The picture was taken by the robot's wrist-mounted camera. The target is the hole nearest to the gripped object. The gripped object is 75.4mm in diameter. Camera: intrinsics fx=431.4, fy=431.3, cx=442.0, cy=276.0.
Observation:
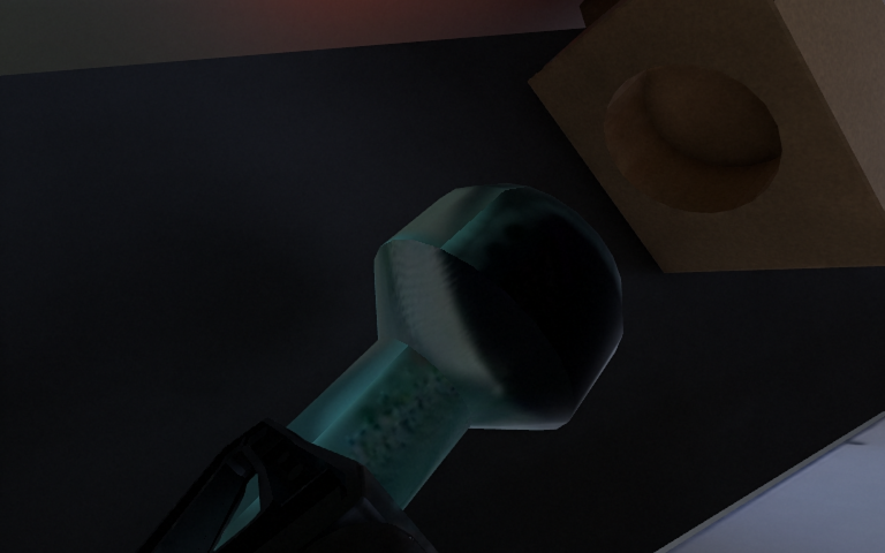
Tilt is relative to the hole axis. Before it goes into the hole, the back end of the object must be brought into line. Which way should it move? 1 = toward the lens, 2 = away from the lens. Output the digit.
2

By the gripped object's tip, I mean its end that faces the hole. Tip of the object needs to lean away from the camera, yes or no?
No

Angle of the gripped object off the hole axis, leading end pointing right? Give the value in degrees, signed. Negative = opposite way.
0

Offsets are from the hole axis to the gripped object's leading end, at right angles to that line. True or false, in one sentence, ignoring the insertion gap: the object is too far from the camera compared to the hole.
False, it is not too far from the camera.

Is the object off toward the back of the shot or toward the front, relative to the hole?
Toward the front

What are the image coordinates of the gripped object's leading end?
(532, 263)

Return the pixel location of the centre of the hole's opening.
(680, 146)

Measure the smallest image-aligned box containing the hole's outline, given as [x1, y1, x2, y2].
[603, 64, 782, 213]

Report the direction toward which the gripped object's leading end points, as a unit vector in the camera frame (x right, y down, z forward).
[0.64, -0.61, 0.47]

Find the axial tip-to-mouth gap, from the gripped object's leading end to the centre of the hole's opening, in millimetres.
108.0 mm

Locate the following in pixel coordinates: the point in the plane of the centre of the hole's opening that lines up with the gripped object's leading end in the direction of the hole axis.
(691, 90)
